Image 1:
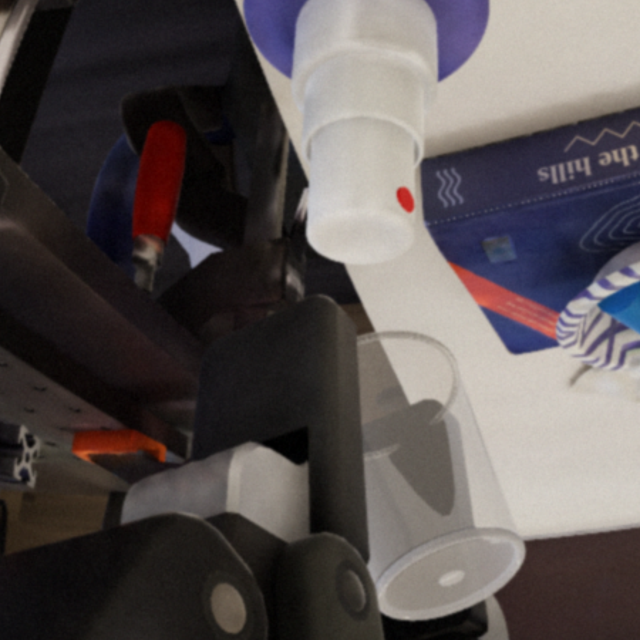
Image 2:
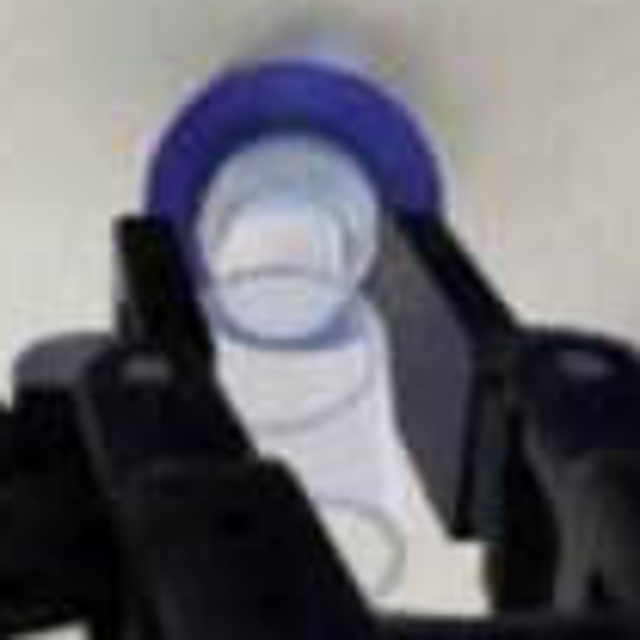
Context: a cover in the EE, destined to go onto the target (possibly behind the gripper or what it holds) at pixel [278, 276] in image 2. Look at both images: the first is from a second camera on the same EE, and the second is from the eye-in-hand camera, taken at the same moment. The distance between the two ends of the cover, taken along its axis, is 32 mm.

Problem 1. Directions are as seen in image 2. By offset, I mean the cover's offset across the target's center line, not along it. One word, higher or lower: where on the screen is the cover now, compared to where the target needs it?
lower

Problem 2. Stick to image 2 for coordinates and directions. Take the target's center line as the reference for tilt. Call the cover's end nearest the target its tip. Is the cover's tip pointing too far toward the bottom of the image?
No

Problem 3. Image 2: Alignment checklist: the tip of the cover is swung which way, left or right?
left

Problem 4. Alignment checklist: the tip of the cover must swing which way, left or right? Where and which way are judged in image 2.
right

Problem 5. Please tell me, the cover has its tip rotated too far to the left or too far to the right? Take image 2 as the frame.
Too far to the left.
